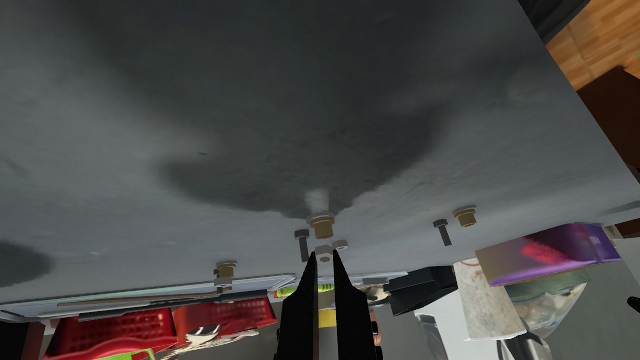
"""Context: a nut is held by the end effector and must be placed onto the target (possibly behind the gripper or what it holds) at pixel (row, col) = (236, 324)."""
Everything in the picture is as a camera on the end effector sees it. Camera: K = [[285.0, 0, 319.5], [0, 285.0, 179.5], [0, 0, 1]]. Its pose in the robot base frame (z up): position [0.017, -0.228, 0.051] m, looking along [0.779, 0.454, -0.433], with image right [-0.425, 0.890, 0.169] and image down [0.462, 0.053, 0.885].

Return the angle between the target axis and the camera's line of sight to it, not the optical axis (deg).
76
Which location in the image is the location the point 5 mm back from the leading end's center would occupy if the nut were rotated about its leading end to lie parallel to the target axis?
(326, 260)
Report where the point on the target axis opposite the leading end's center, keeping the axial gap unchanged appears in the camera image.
(327, 249)
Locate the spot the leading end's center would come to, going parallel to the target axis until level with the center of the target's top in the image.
(322, 238)
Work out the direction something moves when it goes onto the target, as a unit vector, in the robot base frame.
[0.00, 0.00, -1.00]
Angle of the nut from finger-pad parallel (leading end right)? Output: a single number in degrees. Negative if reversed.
0
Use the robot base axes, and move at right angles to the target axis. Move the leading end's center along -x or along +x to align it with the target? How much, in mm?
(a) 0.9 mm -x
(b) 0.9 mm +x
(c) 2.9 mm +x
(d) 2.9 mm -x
d
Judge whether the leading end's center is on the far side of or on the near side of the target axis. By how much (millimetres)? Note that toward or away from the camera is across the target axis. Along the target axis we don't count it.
2.6 mm to the far side
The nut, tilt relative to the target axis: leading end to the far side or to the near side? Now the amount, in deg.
21 degrees to the far side
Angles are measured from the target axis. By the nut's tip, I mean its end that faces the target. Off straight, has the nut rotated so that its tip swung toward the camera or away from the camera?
Away from the camera
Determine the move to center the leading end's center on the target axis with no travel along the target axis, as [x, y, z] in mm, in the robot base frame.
[-2.9, 0.0, 0.0]
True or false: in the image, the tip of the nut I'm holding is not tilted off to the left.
True
